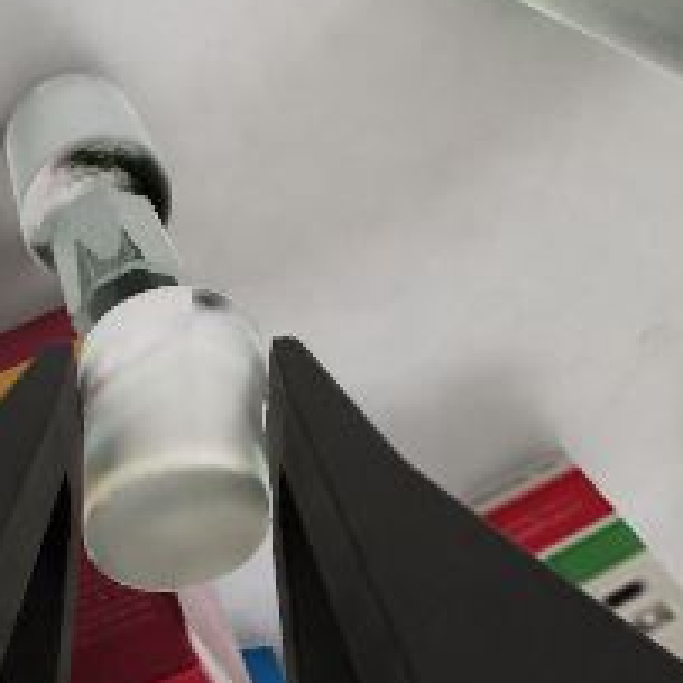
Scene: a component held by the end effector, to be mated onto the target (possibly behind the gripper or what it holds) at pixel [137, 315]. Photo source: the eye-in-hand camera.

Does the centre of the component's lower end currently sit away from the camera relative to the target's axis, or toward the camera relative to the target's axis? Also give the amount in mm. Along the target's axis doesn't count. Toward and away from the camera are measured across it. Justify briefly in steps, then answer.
Leading end at [169, 359], target at [137, 315]
Gap along the axis ≈ 16.8 mm
Pushed straight on, it lands at [142, 291]
Its miss has a component of 20.8 px toward the camera
Scale that way ≈ 6.45 px/mm
Offset = 20.8 / 6.45 = 3.2 mm
=> toward, 3.2 mm

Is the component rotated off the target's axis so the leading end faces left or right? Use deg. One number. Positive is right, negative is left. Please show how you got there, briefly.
Leading end at [169, 359]
20 mm back along its center line: [174, 468]
If it were straight, that would be at [212, 462]
The difference has a component of 37.3 px left
At about 9.83 px/mm, that's 37.3 / 9.83 = 3.8 mm
Its rear end leans asin(3.8 / 20) = 11° that way, so its leading end points right
=> 11

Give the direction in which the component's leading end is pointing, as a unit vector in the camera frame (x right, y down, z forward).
[-0.03, -0.40, 0.92]

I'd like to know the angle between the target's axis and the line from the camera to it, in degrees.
32°

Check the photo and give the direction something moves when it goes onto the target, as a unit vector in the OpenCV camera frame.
[-0.22, -0.37, 0.90]

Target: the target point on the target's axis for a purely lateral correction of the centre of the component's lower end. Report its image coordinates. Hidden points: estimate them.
[163, 385]
